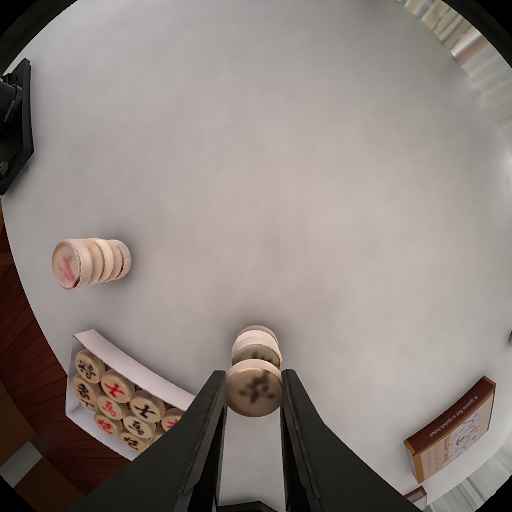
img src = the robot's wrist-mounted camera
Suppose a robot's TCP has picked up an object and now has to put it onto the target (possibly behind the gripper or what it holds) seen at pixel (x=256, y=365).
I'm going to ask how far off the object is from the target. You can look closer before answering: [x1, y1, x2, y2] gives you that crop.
[210, 320, 320, 430]
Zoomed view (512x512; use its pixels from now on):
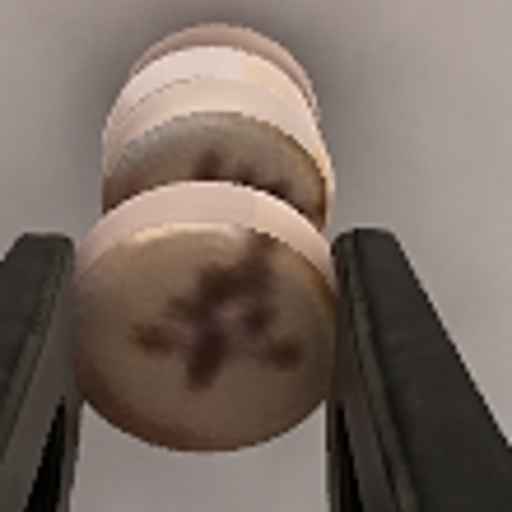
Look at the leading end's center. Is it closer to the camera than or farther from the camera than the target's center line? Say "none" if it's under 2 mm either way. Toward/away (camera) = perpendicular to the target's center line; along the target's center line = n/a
none
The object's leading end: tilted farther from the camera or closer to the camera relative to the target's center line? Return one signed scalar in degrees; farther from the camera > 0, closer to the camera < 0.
8
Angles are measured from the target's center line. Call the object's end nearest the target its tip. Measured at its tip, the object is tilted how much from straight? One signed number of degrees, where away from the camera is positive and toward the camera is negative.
+8°
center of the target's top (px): (216, 211)
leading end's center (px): (204, 296)
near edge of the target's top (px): (220, 111)
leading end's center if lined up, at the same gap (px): (211, 309)
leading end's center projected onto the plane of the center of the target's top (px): (210, 199)
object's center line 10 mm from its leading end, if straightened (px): (201, 360)
